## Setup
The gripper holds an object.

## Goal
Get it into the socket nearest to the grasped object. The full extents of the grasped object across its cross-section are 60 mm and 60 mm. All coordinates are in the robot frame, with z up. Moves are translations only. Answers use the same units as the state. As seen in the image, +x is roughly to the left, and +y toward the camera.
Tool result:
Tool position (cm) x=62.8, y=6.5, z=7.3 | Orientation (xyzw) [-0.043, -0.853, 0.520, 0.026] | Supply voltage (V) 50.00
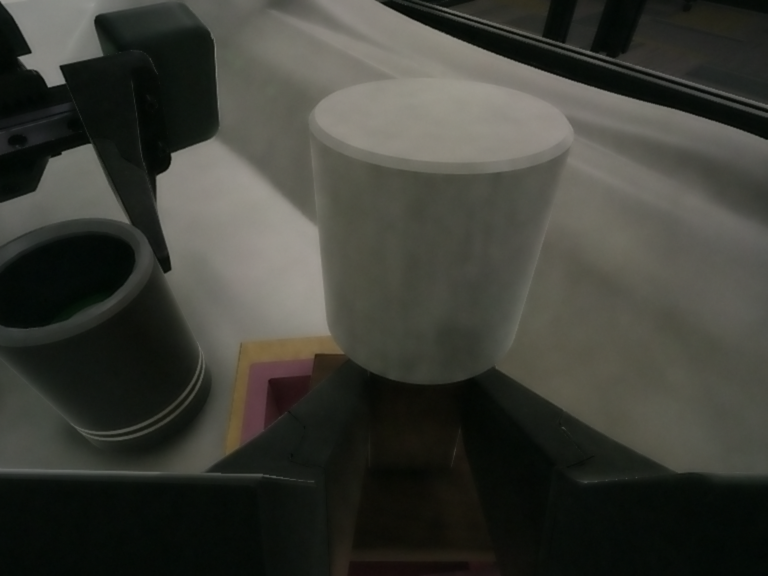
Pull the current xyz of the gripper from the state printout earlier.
x=62.8, y=6.5, z=7.3
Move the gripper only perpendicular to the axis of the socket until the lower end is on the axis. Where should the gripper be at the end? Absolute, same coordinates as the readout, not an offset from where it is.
x=64.0, y=6.5, z=7.3
